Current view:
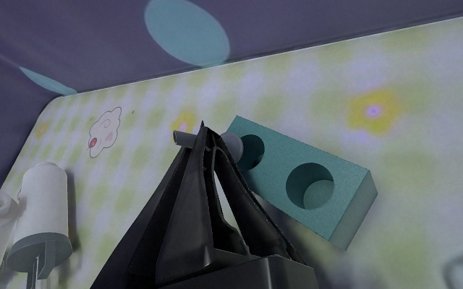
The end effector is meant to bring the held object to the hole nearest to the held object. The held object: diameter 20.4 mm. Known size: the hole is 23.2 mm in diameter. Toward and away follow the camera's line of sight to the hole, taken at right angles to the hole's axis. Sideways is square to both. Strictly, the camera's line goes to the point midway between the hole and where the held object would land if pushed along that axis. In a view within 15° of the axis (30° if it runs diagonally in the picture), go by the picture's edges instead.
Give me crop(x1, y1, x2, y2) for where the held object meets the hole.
crop(140, 30, 310, 200)
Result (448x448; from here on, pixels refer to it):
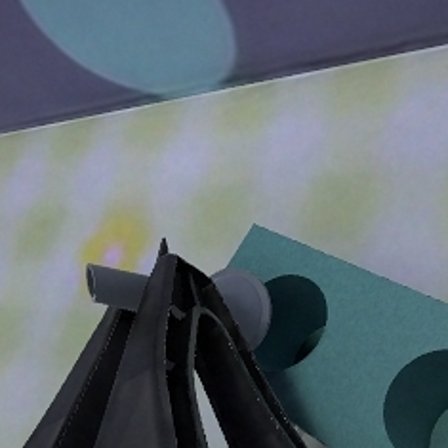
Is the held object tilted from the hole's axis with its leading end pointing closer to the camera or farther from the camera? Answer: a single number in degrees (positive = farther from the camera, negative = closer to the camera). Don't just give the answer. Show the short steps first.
Leading end at [231, 313]
30 mm back along its center line: [148, 295]
If it were straight, that would be at [149, 252]
The difference has a component of 20.2 px closer to the camera
At about 3.54 px/mm, that's 20.2 / 3.54 = 5.7 mm
Its back end leans asin(5.7 / 30) = 11° that way, so its leading end points farther from the camera
Answer: +11
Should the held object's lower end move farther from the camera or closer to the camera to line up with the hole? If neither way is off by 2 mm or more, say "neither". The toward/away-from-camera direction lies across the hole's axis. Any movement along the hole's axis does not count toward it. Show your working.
Leading end at [231, 313], hole at [279, 321]
Gap along the axis ≈ 5.3 mm
Pushed straight in, it lands at [243, 322]
Its miss has a component of 28.3 px farther from the camera
Scale that way ≈ 3.46 px/mm
Offset = 28.3 / 3.46 = 8.2 mm
Answer: closer
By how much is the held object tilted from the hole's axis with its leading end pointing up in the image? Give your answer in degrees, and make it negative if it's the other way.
+12
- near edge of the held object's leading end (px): [264, 336]
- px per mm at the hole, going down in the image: 4.5
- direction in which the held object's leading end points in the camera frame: [0.51, 0.13, 0.85]
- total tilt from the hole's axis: 17 degrees
